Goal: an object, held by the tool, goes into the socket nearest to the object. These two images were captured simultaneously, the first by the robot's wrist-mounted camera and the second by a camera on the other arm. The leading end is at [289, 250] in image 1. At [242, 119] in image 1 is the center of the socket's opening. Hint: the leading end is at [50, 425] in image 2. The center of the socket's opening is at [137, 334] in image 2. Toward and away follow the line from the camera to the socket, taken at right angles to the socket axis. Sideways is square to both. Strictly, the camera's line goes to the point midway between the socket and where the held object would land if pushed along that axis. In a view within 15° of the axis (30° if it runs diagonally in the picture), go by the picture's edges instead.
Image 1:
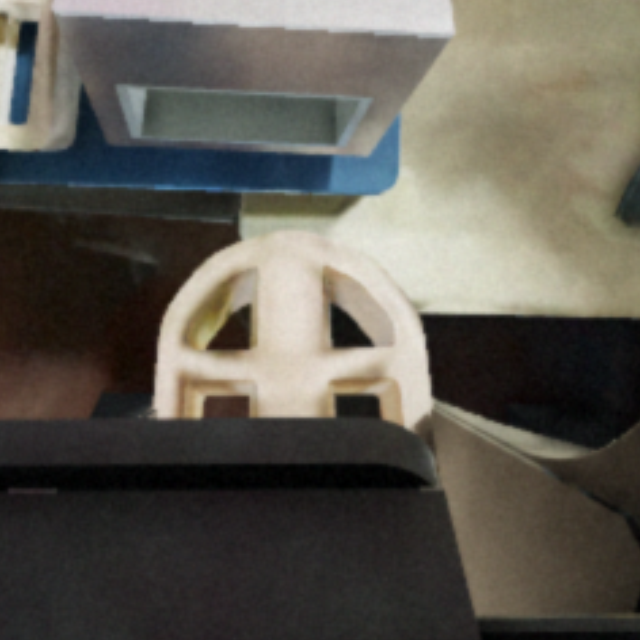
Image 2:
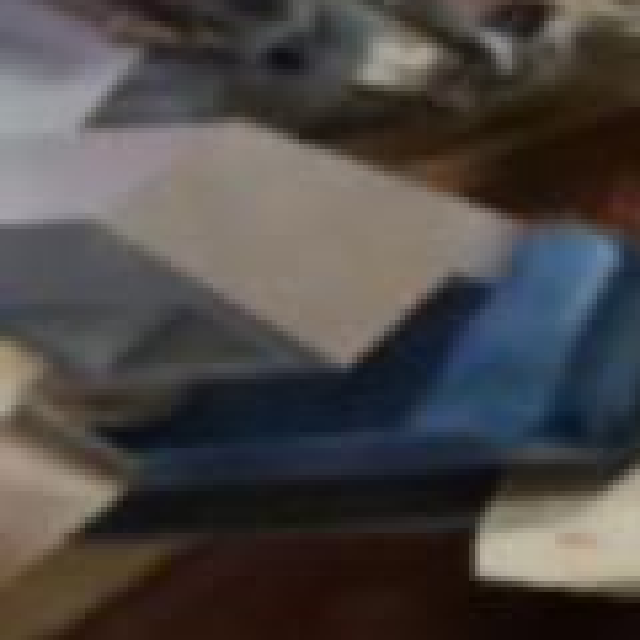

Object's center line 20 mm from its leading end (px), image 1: [290, 332]
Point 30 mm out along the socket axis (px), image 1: [238, 225]
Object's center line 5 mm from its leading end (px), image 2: [30, 438]
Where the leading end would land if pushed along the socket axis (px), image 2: [174, 329]
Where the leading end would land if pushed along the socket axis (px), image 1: [290, 120]

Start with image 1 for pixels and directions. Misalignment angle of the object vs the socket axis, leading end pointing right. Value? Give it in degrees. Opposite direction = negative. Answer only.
-1

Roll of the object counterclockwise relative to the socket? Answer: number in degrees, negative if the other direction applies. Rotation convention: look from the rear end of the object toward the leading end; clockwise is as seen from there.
+6

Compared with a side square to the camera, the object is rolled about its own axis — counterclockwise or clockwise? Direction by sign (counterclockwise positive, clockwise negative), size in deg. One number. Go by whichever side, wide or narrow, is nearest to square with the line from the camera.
-1

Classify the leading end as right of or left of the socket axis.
Right

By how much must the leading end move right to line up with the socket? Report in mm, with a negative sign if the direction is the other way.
-13.5

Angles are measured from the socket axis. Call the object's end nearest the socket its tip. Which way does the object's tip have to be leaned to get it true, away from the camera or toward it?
Toward

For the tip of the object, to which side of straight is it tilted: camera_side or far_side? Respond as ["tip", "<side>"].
["tip", "far_side"]

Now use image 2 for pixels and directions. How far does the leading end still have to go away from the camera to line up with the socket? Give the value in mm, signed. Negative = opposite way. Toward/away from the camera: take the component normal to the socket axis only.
+12.6
